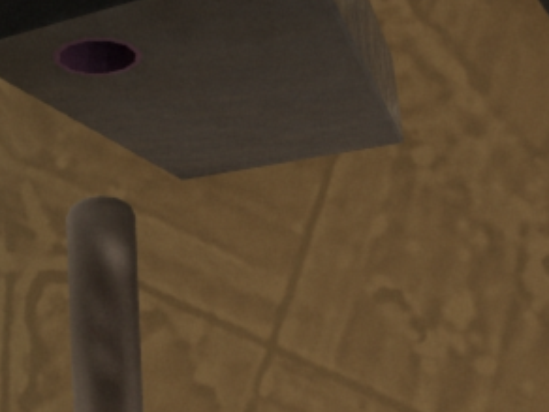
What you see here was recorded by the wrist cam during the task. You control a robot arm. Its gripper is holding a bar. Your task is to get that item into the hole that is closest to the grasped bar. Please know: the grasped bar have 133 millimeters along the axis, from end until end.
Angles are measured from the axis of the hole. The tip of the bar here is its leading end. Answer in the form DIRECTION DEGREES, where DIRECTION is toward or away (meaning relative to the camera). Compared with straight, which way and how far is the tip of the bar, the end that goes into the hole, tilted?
toward 12
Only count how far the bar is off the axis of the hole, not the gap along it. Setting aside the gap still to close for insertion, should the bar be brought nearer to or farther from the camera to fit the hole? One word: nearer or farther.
farther
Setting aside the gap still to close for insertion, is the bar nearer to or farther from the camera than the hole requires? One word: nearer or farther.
nearer
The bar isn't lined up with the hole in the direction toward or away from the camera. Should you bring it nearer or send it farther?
Farther
